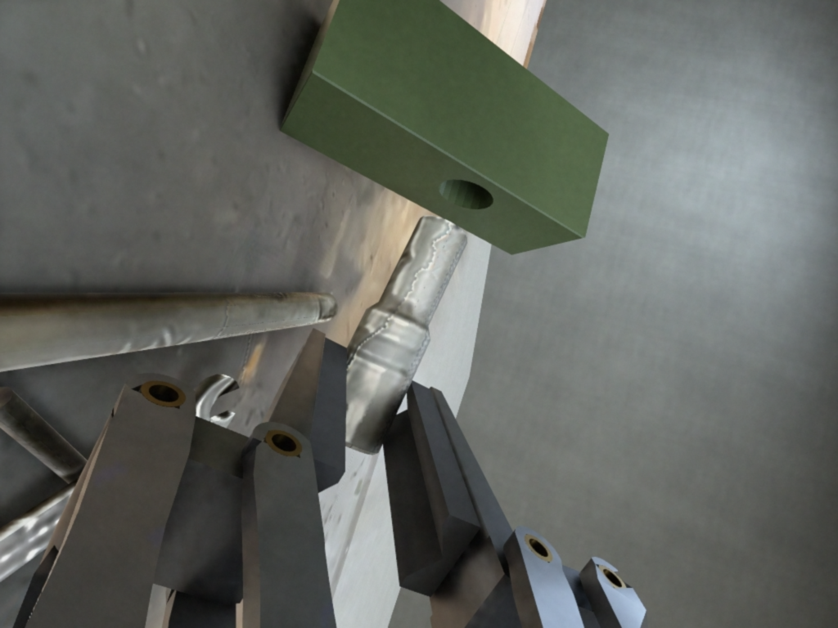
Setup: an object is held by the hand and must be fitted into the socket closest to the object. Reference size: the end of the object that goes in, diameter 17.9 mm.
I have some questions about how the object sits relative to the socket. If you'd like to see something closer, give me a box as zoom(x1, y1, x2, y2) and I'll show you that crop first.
zoom(250, 120, 570, 440)
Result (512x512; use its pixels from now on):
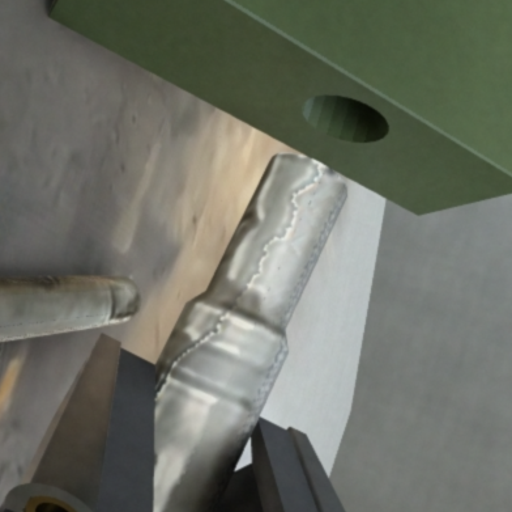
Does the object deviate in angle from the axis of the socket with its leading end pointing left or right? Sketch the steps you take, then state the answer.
Leading end at (310, 174)
50 mm back along its center line: (206, 392)
If it were straight, that would be at (241, 405)
The difference has a component of 37.3 px left
At about 5.08 px/mm, that's 37.3 / 5.08 = 7.3 mm
Its back end leans asin(7.3 / 50) = 8° that way, so its leading end points right
Final answer: Right
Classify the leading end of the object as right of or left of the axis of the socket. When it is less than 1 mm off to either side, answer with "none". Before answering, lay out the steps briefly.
Leading end at (310, 174), socket at (345, 120)
Gap along the axis ≈ 14.4 mm
Pushed straight in, it lands at (328, 114)
Its miss has a component of 17.8 px left
Scale that way ≈ 4.67 px/mm
Offset = 17.8 / 4.67 = 3.8 mm
Final answer: Left
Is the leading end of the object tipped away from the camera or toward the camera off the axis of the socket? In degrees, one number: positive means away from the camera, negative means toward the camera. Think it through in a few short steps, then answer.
If it were straight, the object would be seen about 68° from end-on
It's seen about 69° from end-on
Its back end leans 69 - 68 = 1° away from the camera, so its leading end points toward the camera
Final answer: -1
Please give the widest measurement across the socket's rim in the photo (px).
89 px
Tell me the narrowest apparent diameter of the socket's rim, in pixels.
42 px
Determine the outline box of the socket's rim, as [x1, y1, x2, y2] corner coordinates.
[302, 95, 388, 142]
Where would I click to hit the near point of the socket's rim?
(352, 98)
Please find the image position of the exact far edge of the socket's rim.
(338, 139)
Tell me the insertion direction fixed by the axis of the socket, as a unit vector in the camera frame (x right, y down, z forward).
[0.28, -0.94, 0.20]
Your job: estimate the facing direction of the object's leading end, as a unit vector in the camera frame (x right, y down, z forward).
[0.42, -0.89, 0.18]
